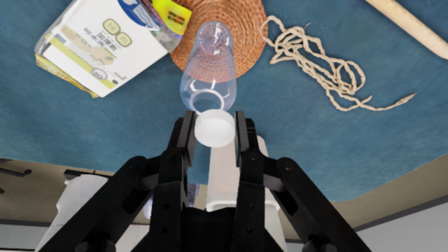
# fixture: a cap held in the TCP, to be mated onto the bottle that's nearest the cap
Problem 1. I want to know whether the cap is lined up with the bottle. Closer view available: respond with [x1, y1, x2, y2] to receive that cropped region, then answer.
[170, 60, 270, 160]
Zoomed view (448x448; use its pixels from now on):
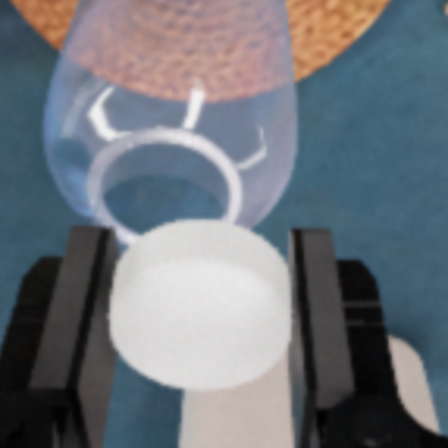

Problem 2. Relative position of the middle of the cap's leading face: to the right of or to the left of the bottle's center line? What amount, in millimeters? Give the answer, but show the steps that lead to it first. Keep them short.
Leading end at (203, 289), bottle at (165, 197)
Gap along the axis ≈ 22.7 mm
Pushed straight on, it lands at (206, 208)
Its miss has a component of 42.5 px to the right
Scale that way ≈ 5.1 px/mm
Offset = 42.5 / 5.1 = 8.3 mm
Answer: right, 8.3 mm

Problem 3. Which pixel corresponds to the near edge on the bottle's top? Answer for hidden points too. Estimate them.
(168, 129)

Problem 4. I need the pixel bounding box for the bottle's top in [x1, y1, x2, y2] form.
[84, 130, 243, 255]

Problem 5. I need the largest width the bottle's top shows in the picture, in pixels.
160 px

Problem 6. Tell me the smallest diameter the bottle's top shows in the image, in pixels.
125 px

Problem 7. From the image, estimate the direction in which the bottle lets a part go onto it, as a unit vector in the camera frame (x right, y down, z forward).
[0.00, -0.71, 0.70]

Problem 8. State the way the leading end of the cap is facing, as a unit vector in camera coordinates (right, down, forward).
[0.00, -0.68, 0.73]
